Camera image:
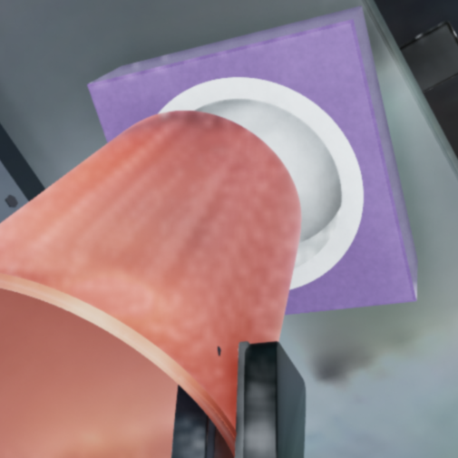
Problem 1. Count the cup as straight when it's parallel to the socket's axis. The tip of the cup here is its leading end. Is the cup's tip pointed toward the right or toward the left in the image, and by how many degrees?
Toward the right, 4°

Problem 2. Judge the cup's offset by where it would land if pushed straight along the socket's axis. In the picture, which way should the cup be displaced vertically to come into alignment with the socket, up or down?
Down

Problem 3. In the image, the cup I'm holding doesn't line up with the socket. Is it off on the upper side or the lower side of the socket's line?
upper

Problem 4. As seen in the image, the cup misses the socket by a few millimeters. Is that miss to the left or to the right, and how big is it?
To the left, 4 mm

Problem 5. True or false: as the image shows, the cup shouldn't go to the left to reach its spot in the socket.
True

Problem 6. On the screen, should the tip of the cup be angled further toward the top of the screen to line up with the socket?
No

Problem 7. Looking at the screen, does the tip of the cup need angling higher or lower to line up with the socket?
Lower
